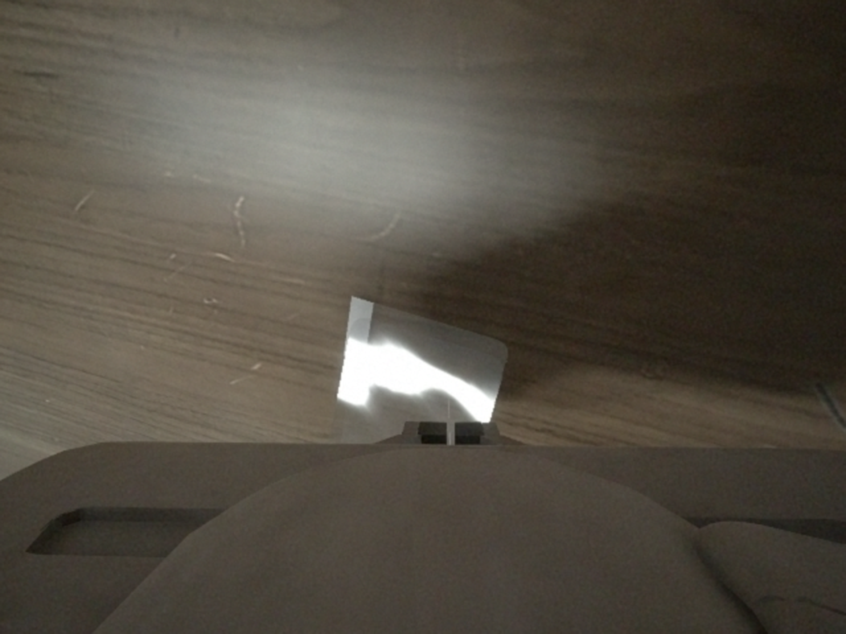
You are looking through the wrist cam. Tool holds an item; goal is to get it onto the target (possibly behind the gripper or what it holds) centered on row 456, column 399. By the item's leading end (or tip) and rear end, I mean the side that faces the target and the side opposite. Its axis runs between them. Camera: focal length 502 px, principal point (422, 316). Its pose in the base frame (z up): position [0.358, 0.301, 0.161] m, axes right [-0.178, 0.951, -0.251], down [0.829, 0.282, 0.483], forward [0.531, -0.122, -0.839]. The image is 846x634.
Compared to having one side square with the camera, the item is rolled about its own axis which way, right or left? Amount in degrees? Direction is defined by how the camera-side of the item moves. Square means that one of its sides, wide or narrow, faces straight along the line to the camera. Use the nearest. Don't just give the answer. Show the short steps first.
Across its leading end, its midline runs from (321, 478) to (456, 528)
Square to the camera, that would run from (325, 467) to (451, 539)
So it's rolled about 11° left
So: Left, 11 degrees

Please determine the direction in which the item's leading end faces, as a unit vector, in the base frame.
[0.25, 0.05, -0.97]

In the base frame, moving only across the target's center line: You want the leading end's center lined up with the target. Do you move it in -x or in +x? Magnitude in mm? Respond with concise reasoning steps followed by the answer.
Move right ≈ -2.7 mm, along [0.11, 0.99, 0.00]
Move away from the camera ≈ -0.4 mm, along [0.99, -0.11, 0.00]
x: -2.7 × 0.11 + -0.4 × 0.99 = -0.7 mm
So: -x, 0.7 mm

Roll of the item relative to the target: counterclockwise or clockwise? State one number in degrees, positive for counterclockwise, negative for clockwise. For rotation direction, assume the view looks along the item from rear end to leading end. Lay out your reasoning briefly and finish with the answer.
Across its leading end, its midline runs from (321, 478) to (456, 528)
Matched to the target, that would run from (322, 477) to (456, 529)
So it's rolled about 1° counterclockwise
So: 1

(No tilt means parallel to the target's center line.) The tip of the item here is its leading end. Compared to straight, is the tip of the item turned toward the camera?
No

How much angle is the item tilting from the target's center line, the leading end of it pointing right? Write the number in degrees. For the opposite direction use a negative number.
4

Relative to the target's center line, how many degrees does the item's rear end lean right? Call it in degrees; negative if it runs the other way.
-4

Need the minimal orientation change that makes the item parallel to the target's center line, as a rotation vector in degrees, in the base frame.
[-3, 15, 0]

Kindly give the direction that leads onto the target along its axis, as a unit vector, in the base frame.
[0.00, 0.00, -1.00]

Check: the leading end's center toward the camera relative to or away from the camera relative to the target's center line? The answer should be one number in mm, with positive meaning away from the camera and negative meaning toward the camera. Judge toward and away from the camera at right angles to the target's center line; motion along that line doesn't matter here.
0.4
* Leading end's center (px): (387, 503)
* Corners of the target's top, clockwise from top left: (351, 295), (513, 343), (434, 573), (322, 533)
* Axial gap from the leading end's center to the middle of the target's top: 25.1 mm
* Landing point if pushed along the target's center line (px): (404, 459)
